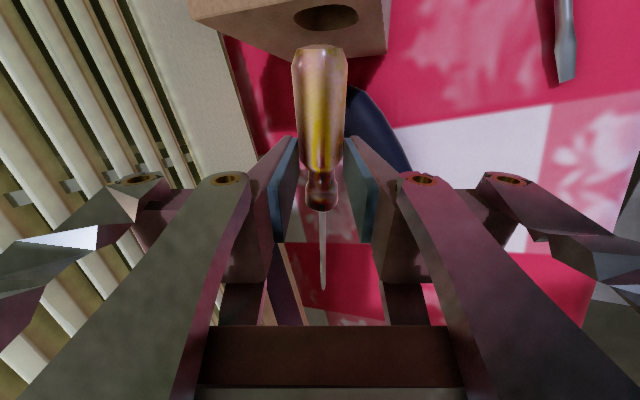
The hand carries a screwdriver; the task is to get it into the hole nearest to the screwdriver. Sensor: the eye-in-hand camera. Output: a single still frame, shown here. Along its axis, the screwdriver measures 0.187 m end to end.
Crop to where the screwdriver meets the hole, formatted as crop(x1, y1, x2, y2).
crop(230, 0, 530, 300)
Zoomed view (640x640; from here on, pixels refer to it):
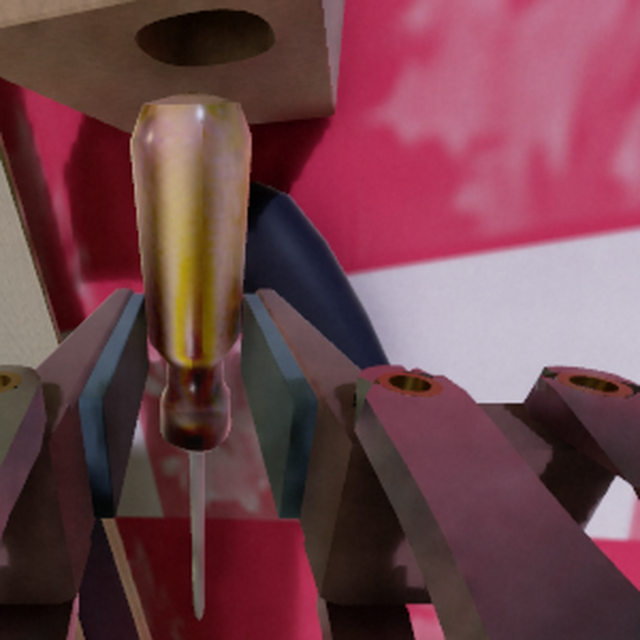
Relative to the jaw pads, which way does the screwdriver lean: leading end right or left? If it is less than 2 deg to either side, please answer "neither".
neither
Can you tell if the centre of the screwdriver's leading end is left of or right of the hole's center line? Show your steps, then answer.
Leading end at (191, 90), hole at (206, 42)
Gap along the axis ≈ 6.5 mm
Pushed straight in, it lands at (190, 46)
Its miss has a component of 16.1 px left
Scale that way ≈ 5.61 px/mm
Offset = 16.1 / 5.61 = 2.9 mm
Final answer: left
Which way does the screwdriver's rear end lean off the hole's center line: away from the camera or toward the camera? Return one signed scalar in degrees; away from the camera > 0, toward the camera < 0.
+13
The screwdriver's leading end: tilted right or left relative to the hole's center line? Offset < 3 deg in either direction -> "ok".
ok
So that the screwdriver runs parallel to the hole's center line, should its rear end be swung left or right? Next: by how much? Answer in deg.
right, 1 deg
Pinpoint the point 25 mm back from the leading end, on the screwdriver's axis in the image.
(193, 233)
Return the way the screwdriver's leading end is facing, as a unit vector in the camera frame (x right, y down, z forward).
[-0.02, -0.79, -0.61]
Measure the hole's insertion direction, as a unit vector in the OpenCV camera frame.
[-0.03, -0.91, -0.41]
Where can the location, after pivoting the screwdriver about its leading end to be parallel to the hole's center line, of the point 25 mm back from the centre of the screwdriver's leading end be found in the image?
(194, 237)
